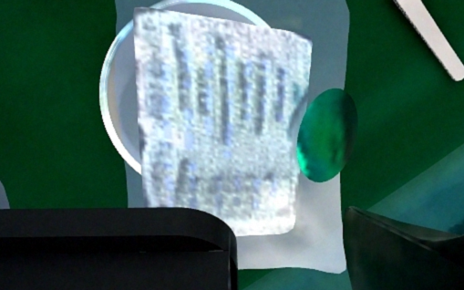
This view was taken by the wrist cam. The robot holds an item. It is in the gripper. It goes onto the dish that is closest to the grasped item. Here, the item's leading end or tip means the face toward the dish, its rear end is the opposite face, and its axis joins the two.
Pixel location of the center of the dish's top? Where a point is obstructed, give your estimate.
[199, 97]
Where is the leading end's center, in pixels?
[236, 93]
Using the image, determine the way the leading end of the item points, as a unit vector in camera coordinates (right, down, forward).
[-0.04, -0.02, 1.00]
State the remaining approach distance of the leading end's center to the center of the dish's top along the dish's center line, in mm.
Can't tell exactly from nearly end-on: roughly 22 to 43 mm. A side view would settle it.
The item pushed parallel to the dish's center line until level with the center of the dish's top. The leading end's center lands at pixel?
[236, 94]
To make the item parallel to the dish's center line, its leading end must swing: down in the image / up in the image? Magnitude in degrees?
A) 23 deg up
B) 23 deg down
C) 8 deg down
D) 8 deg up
D
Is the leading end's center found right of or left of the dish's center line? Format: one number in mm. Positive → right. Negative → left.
13.8
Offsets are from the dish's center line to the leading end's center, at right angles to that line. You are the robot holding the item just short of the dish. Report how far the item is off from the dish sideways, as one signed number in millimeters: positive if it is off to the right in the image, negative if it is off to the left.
+13.8 mm
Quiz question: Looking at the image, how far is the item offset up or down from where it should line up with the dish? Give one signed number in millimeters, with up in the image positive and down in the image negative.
+1.1 mm
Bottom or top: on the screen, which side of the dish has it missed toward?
top
